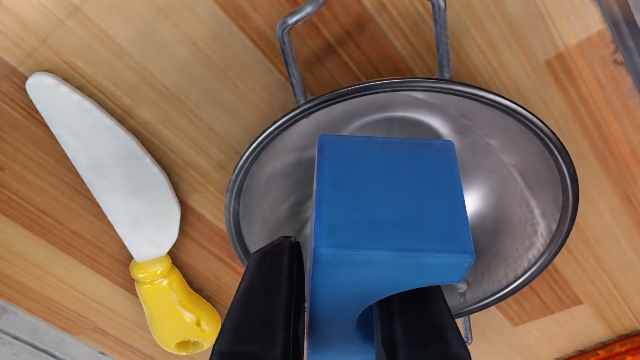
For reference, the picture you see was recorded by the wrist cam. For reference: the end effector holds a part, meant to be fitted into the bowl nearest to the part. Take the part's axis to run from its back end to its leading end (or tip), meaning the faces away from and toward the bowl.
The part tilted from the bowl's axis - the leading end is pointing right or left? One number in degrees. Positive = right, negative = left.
0.9
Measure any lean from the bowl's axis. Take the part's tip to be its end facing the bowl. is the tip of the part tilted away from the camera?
no
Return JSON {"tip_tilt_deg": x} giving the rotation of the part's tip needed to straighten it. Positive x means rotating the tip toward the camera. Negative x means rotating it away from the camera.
{"tip_tilt_deg": -10.4}
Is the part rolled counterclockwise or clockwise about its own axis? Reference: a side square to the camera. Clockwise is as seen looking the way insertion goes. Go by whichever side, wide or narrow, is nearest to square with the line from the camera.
clockwise
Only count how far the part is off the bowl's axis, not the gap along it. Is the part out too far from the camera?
No
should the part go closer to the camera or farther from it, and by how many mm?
farther from the camera, 14 mm
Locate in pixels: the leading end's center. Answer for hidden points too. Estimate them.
(370, 211)
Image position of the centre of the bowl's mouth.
(397, 230)
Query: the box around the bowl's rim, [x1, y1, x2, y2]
[235, 93, 566, 321]
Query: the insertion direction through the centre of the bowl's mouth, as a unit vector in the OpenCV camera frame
[0.03, -0.67, 0.74]
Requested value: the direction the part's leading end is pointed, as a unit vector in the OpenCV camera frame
[0.02, -0.79, 0.61]
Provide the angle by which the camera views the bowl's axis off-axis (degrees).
47.5°
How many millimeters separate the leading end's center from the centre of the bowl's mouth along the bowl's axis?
6 mm
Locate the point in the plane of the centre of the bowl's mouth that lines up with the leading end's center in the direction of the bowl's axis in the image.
(369, 195)
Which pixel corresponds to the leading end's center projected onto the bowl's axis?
(399, 246)
